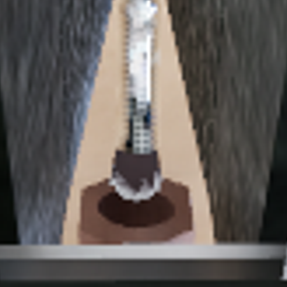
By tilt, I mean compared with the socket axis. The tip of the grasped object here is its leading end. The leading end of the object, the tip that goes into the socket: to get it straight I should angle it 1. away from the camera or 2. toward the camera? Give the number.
2

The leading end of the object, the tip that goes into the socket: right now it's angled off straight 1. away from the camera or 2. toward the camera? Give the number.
1
